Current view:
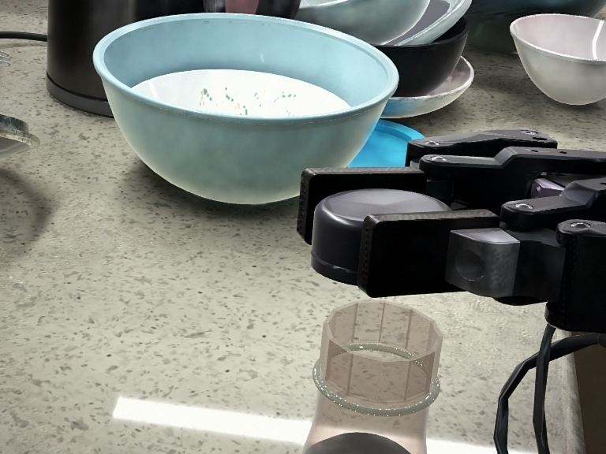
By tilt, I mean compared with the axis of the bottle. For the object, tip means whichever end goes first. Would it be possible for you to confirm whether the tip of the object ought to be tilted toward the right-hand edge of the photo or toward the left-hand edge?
It ought to be tilted toward the left-hand edge.
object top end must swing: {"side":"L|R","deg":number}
{"side":"R","deg":5}
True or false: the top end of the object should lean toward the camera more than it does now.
True
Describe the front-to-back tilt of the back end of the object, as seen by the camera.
Leaning away from the camera
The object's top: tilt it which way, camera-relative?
Toward the camera.
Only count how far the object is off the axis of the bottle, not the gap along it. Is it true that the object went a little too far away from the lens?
No
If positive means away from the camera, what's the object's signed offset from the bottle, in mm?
-4.1 mm
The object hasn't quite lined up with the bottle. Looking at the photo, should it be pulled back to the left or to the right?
It should be pulled back to the right.
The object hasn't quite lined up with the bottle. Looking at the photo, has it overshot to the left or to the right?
It has overshot to the left.
